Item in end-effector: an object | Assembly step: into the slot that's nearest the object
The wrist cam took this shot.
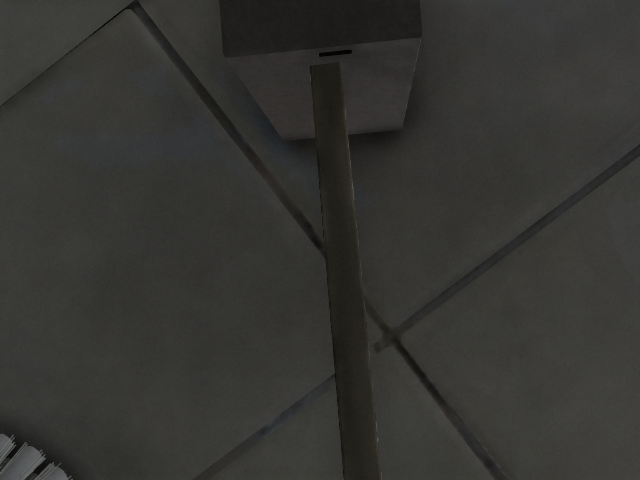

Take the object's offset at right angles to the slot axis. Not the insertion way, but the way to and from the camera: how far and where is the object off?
4 mm too close to the camera
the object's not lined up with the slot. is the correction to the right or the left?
to the right
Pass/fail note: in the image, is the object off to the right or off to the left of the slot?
Off to the left
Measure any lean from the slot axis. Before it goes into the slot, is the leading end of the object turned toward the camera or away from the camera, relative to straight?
away
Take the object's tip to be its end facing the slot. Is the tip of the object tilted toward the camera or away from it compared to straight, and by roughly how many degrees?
Away from the camera, 14°
